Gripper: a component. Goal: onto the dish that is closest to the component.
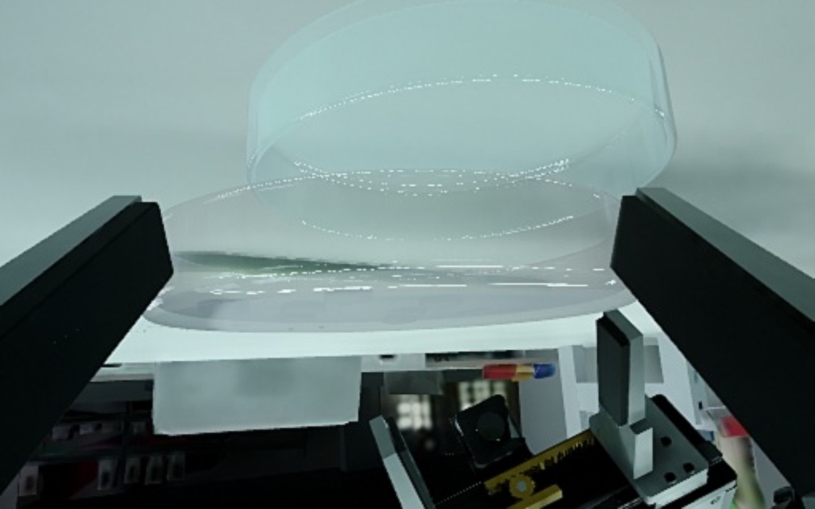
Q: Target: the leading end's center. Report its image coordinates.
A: (392, 246)

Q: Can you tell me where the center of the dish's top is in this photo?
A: (455, 189)

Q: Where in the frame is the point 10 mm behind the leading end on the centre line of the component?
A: (393, 288)

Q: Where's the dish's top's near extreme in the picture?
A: (468, 77)

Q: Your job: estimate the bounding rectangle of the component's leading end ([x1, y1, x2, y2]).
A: [144, 167, 631, 280]

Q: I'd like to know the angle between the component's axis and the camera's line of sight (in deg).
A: 78°

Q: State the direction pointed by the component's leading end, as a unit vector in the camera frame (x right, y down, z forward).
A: [-0.04, -0.98, 0.19]

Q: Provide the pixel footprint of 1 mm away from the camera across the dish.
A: 1.4

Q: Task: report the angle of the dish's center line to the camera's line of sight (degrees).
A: 70°

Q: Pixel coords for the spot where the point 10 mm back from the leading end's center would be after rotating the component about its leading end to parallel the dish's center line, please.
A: (394, 288)

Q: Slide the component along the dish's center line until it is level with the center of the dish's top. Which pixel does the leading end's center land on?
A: (389, 191)
